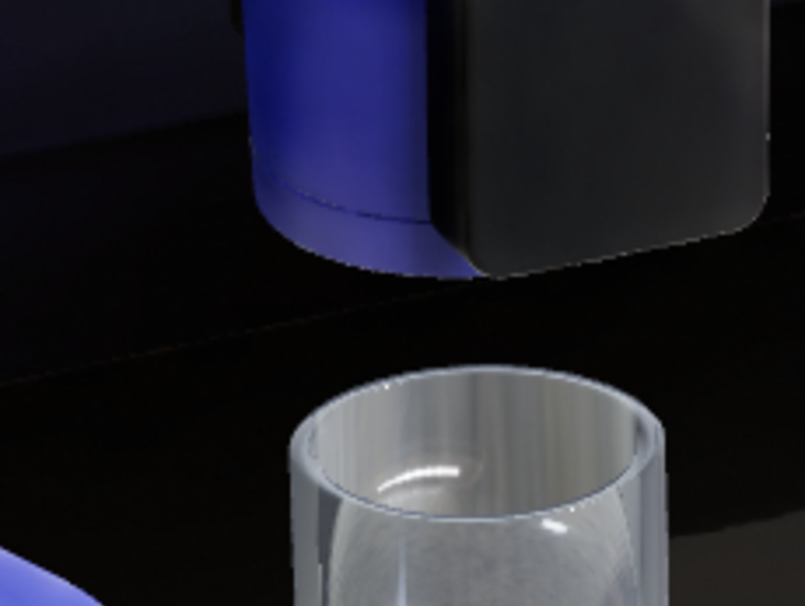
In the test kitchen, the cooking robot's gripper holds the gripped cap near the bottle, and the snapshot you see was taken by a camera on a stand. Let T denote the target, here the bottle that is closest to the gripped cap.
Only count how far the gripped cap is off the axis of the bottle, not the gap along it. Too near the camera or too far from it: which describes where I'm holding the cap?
Too far from it.
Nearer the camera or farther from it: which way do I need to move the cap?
Nearer the camera.
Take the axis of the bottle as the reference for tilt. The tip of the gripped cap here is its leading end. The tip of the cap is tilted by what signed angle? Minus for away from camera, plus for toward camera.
-2°
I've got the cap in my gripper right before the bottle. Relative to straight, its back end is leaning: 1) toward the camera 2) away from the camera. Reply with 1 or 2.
1
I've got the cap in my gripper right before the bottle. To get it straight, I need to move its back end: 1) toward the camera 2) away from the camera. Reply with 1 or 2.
2
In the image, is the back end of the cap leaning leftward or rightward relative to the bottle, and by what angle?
Leftward, 2°
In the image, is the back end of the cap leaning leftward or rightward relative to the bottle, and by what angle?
Leftward, 2°
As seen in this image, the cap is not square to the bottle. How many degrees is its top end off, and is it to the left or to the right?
2 degrees, to the left
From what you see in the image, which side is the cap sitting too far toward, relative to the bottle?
The right
